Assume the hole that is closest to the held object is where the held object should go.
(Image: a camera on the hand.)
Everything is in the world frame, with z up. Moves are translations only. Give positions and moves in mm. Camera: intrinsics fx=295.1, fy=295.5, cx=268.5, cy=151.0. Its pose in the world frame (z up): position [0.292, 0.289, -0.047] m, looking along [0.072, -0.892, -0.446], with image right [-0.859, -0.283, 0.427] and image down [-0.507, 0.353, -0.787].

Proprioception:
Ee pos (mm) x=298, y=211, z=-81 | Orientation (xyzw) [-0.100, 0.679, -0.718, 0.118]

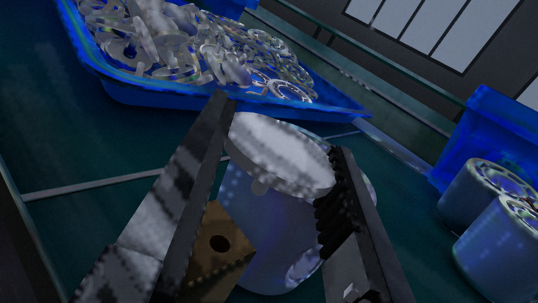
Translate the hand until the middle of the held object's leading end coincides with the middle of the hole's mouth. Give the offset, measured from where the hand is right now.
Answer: x=2, y=3, z=-21
